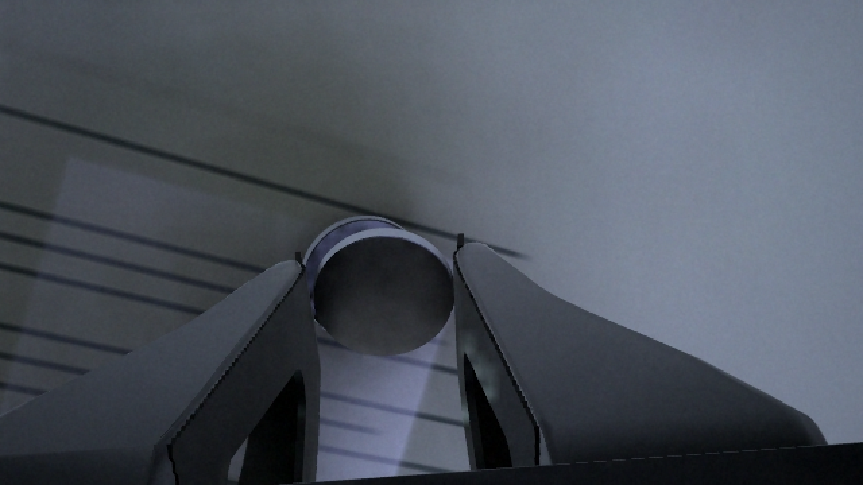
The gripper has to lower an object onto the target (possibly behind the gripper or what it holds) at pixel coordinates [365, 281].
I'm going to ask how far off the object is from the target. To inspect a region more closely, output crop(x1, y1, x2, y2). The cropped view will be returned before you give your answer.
crop(230, 170, 530, 470)
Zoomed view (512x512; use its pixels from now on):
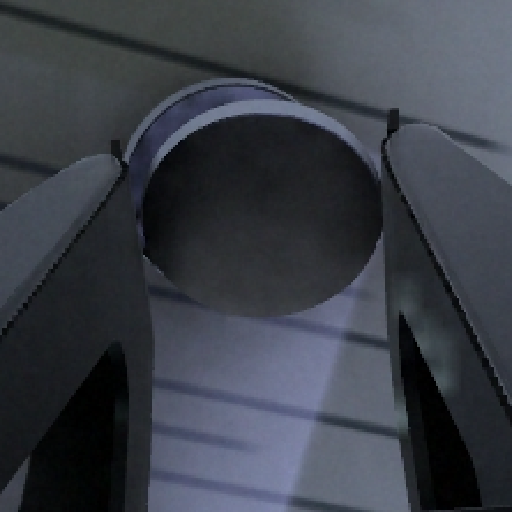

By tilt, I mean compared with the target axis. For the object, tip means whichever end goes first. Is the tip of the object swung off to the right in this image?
Yes.

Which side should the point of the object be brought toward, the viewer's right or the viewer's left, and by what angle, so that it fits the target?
The viewer's left, 12°

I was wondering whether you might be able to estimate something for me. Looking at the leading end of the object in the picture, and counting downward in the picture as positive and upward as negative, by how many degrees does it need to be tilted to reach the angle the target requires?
+15°

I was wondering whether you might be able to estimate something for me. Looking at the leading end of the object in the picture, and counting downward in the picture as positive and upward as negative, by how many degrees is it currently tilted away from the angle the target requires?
-15°

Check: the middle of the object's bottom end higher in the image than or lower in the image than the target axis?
Higher

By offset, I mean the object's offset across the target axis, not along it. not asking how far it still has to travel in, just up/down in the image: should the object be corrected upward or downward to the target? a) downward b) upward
a

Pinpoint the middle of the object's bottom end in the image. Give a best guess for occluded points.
(262, 199)

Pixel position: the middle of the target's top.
(231, 189)

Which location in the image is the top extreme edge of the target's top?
(229, 80)

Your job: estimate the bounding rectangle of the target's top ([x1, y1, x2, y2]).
[122, 82, 337, 295]

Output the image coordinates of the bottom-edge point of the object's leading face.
(263, 297)

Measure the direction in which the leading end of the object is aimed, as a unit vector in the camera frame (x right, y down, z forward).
[-0.06, -0.47, 0.88]

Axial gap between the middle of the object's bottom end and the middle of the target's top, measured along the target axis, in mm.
12 mm

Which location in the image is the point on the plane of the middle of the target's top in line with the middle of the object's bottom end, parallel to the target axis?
(231, 164)
